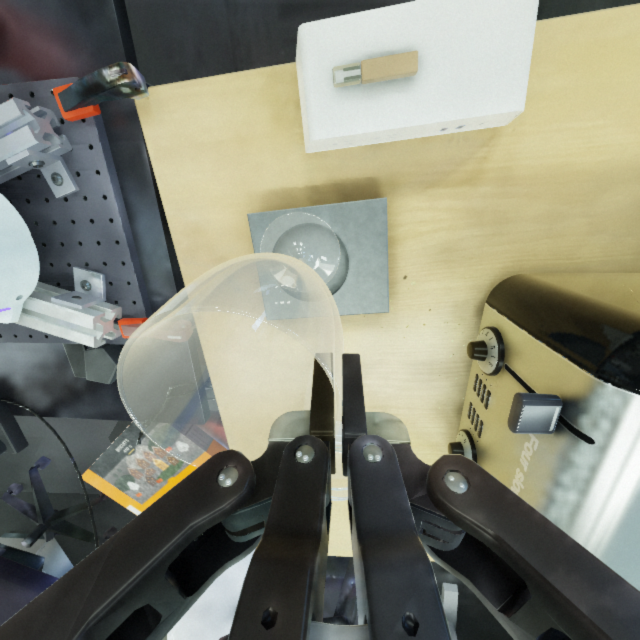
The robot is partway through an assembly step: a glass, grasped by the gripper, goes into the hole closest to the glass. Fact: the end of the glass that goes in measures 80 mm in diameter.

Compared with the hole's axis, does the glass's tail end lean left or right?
Right

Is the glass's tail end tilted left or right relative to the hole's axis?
Right

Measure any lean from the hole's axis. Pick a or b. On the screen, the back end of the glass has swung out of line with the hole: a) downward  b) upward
a

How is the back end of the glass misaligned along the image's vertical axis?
Tilted down

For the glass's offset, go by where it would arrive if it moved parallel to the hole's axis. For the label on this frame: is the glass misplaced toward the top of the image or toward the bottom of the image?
Top

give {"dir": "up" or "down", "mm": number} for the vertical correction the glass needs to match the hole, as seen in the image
{"dir": "down", "mm": 12.4}
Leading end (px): [300, 254]
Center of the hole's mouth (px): [309, 264]
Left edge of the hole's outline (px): [271, 263]
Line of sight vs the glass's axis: 16.4°

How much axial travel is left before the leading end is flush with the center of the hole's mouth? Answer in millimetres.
Unclear when looking along the axis: roughly 0 to 24 mm. A side view would help.
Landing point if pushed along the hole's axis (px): [302, 252]
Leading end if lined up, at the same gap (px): [307, 266]
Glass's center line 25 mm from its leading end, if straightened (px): [295, 258]
